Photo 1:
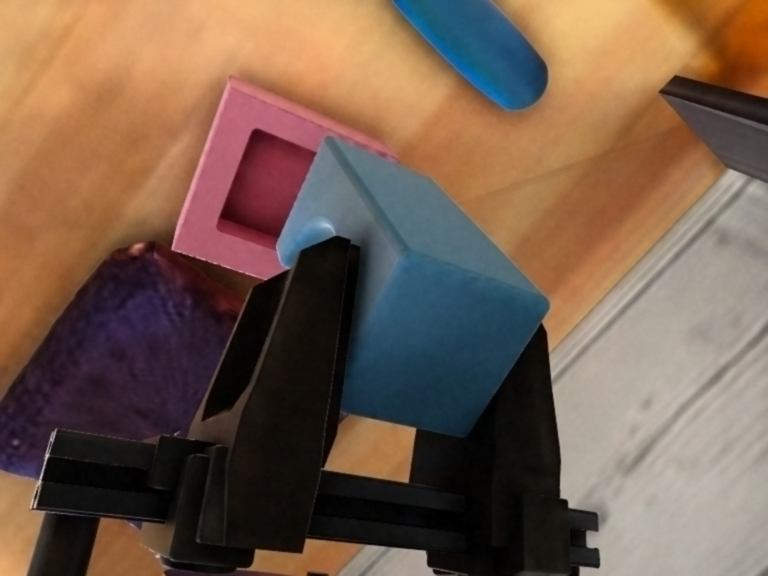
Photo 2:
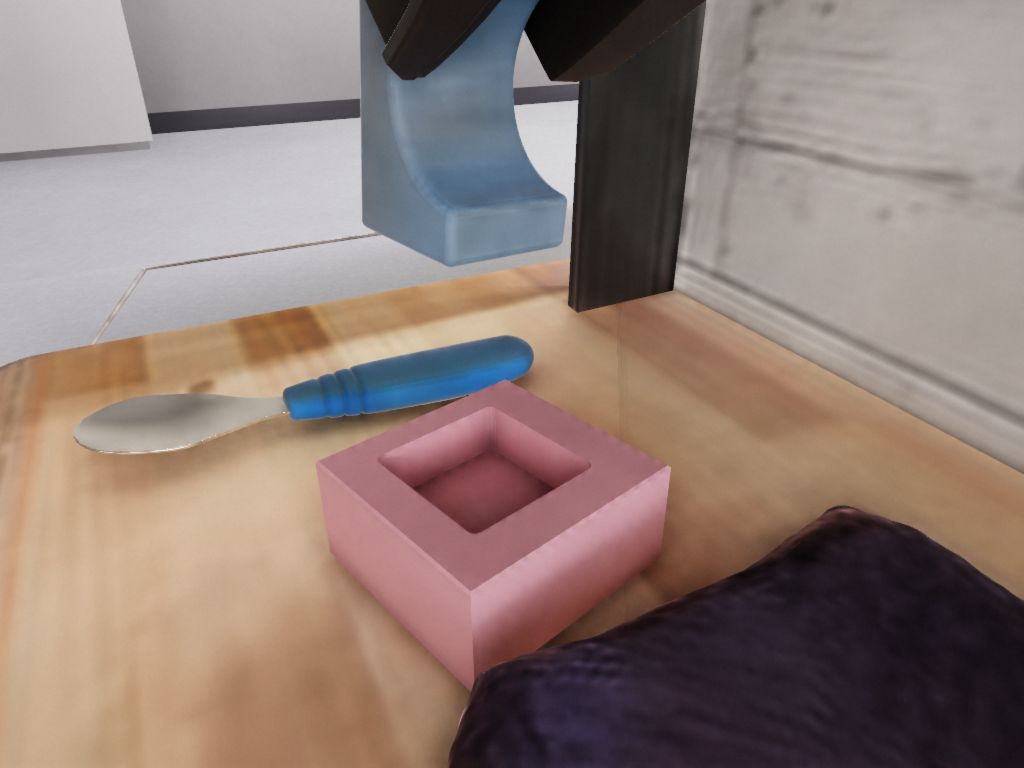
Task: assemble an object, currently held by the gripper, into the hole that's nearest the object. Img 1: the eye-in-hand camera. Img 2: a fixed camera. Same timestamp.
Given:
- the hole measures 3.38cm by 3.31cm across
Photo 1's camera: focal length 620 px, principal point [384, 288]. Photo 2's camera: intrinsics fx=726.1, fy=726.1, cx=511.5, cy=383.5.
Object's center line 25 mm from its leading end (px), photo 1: [381, 258]
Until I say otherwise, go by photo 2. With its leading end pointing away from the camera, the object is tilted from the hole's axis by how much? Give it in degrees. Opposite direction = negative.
-1
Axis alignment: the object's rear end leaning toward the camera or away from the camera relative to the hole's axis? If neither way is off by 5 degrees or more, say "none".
none
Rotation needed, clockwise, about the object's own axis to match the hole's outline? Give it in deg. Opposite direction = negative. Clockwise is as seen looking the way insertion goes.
-1
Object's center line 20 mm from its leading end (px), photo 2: [467, 134]
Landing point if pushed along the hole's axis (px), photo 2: [469, 421]
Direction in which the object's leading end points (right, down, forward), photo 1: [-0.27, -0.49, 0.83]
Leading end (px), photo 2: [461, 237]
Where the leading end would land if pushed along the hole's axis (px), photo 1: [329, 164]
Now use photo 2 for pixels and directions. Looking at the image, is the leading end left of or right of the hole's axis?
Left
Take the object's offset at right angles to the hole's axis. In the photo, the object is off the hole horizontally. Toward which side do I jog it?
The right side
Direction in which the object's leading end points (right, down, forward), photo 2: [-0.08, 0.88, 0.46]
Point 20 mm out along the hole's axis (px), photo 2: [480, 379]
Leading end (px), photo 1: [354, 211]
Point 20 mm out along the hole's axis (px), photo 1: [291, 221]
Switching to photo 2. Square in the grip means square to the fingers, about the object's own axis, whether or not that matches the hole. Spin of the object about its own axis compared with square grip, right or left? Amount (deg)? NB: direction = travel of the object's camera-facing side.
0 degrees
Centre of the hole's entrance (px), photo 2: [483, 462]
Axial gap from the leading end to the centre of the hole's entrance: 44.0 mm
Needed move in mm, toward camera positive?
16.7 mm
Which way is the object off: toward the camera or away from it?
Away from the camera, 16.7 mm.
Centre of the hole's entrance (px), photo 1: [285, 199]
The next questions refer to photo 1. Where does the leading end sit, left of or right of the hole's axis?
Right
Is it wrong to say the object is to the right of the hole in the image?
No
